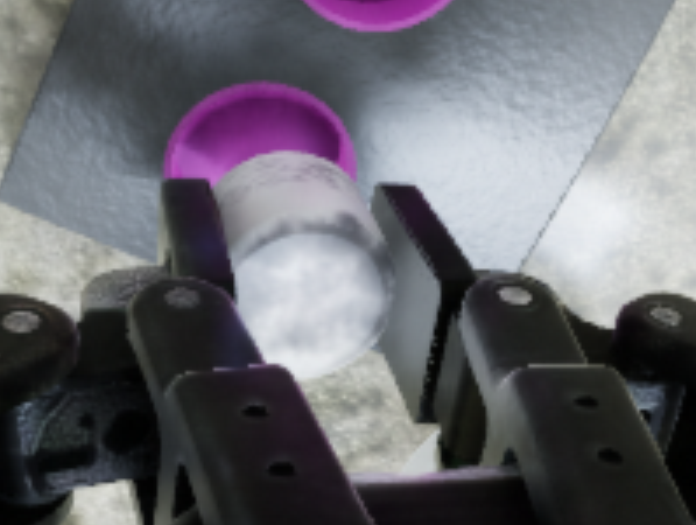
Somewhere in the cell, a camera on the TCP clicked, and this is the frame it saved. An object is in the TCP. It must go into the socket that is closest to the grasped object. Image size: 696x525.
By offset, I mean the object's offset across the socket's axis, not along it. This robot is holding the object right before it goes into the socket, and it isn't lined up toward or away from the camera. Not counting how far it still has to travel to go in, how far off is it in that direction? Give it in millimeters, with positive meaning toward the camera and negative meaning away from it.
-3.5 mm
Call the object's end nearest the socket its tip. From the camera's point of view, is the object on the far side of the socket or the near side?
The far side
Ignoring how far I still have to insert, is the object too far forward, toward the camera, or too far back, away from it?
It's too far back.
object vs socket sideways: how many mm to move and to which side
2.7 mm, left
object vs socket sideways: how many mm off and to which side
2.7 mm, right
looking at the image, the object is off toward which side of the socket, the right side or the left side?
the right side
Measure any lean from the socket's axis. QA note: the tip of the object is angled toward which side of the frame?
Left
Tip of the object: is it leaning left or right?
Left.
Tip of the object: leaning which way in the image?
Left
